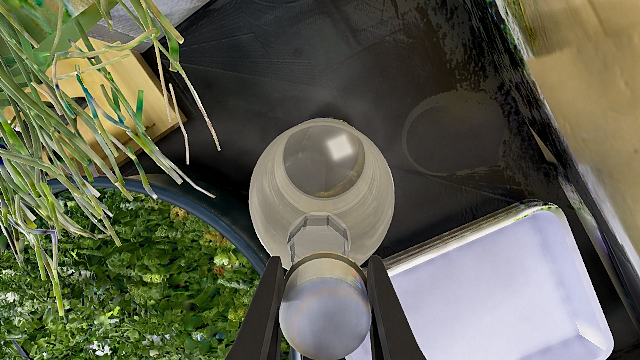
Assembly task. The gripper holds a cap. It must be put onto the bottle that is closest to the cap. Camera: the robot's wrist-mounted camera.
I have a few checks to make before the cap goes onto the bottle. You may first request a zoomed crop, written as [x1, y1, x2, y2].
[210, 160, 410, 360]
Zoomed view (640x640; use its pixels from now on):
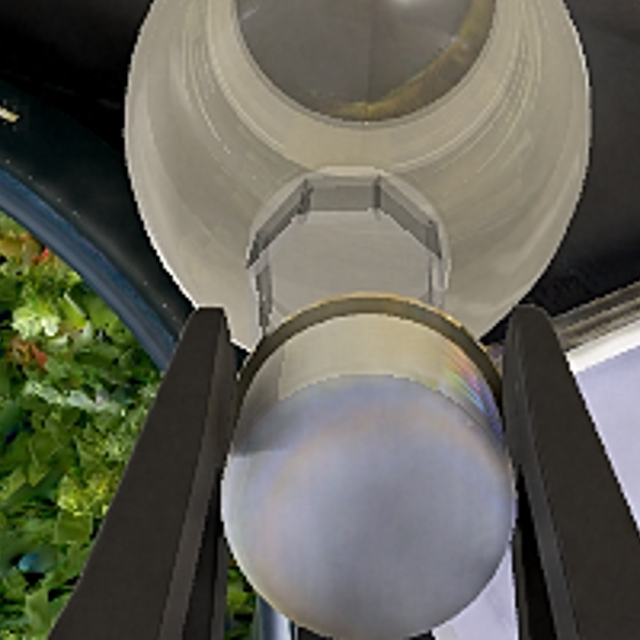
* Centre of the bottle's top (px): (345, 305)
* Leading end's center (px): (369, 429)
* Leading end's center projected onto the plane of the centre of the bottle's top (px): (369, 392)

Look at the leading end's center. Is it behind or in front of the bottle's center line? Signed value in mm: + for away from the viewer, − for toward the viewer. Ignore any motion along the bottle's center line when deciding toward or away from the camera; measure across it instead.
11.2

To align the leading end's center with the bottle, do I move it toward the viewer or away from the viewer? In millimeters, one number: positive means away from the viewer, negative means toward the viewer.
-11.2
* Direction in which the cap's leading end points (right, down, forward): [0.02, -0.13, 0.99]
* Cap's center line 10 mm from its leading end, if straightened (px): (369, 477)
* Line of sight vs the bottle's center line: 23°

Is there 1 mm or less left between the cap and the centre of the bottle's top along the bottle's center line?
No
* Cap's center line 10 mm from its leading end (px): (368, 472)
